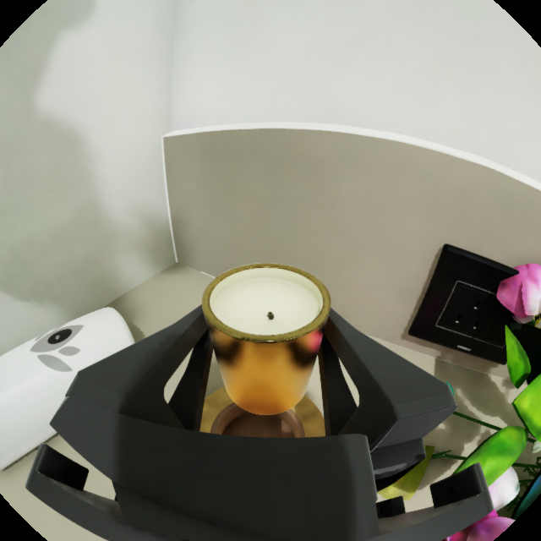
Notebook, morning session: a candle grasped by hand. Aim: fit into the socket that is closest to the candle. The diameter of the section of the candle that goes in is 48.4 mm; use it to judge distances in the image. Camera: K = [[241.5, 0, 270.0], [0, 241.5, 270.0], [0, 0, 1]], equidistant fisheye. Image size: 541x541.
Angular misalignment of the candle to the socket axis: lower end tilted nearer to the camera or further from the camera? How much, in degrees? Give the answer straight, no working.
nearer, 1°
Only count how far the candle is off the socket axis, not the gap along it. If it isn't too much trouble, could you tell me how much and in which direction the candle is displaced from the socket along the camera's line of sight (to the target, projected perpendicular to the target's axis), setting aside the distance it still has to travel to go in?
25.0 mm away from the camera
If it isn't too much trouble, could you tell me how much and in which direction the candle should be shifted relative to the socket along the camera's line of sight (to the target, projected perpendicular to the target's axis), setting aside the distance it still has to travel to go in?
25.0 mm toward the camera
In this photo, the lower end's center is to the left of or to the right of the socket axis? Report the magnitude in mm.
right, 5.4 mm
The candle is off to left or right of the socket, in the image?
Right
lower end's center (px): (266, 380)
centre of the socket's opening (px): (257, 436)
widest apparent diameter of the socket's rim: 84 px
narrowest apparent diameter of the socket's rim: 73 px
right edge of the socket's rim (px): (299, 435)
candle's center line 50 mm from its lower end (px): (266, 316)
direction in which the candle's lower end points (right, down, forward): [-0.01, 0.86, 0.51]
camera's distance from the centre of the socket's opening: 15.7 cm
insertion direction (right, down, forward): [-0.03, 0.85, 0.52]
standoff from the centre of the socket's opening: 27.4 mm
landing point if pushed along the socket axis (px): (265, 402)
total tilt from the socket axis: 1°
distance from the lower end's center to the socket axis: 25.5 mm
